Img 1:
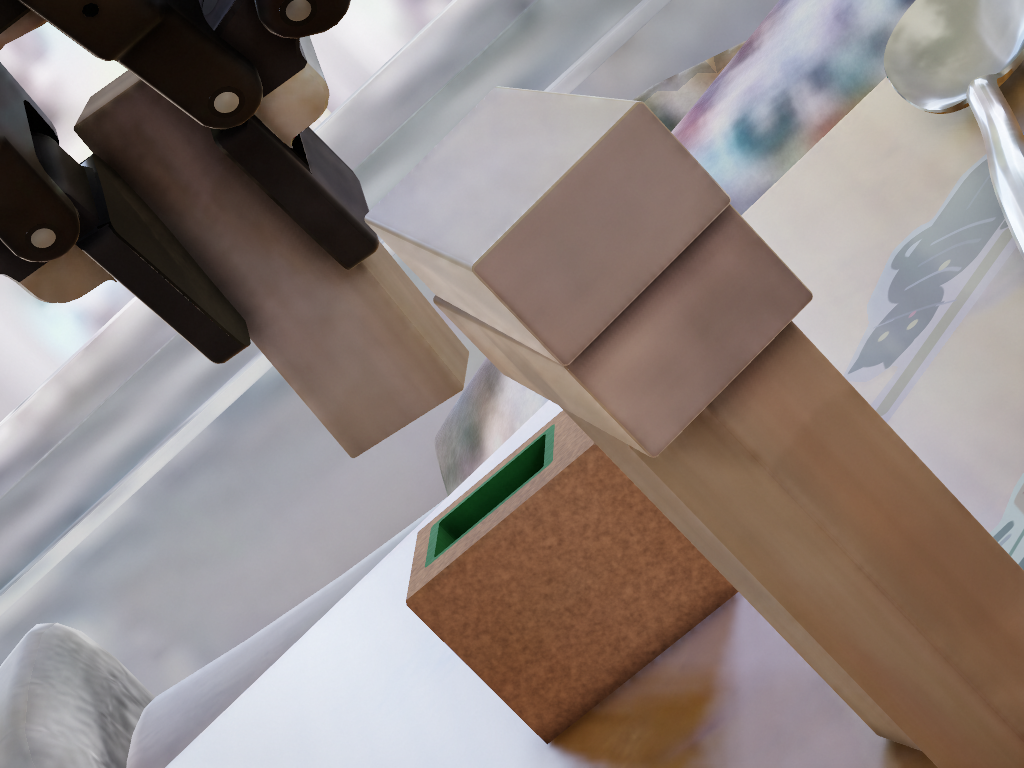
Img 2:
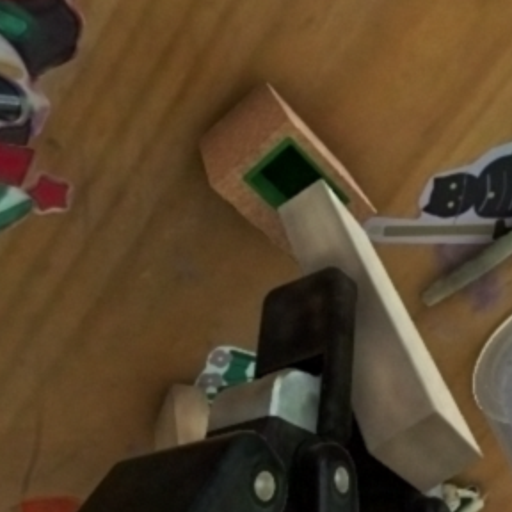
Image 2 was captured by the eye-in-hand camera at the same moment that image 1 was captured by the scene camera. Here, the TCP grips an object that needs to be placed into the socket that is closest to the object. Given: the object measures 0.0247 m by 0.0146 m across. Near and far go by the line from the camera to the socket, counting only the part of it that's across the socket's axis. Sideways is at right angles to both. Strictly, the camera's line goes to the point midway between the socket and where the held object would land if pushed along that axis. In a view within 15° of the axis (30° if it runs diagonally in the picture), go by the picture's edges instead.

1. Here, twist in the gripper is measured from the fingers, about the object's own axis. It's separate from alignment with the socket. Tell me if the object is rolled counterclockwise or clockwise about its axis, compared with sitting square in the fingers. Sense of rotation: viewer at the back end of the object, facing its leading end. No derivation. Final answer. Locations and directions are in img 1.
Clockwise
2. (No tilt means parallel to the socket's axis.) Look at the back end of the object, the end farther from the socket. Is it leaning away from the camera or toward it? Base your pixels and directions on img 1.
Toward it
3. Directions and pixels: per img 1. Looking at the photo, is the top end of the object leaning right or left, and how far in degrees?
Right, 5°
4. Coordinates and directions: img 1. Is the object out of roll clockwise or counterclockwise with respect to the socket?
Clockwise
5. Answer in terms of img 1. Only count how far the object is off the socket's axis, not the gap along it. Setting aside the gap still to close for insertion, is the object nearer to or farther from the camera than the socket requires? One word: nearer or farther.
farther
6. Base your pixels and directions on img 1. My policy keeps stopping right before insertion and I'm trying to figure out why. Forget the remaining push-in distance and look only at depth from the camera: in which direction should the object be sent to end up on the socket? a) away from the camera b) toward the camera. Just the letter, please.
b
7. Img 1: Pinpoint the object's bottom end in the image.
(412,406)
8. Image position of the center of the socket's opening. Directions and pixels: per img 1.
(490,495)
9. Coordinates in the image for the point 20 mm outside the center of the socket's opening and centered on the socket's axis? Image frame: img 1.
(412,416)
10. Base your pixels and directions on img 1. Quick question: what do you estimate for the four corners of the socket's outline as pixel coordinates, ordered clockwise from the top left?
(439,522), (545,432), (543,466), (433,558)
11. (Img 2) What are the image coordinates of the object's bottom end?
(322,220)
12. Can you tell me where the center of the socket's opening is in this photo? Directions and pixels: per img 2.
(298,190)
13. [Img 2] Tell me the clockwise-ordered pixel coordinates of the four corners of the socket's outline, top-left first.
(249,179), (290,143), (343,199), (305,232)
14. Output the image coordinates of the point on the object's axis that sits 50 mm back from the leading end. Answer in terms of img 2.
(384,355)
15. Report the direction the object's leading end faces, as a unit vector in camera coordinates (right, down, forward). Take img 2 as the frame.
[-0.30, -0.62, 0.73]
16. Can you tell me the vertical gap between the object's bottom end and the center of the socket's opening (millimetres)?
21 mm
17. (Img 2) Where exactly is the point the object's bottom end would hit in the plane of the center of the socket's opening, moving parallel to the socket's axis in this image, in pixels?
(304,187)
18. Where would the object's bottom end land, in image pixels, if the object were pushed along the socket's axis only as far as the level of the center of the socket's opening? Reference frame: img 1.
(493,489)
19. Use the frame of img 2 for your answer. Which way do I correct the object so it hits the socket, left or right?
left
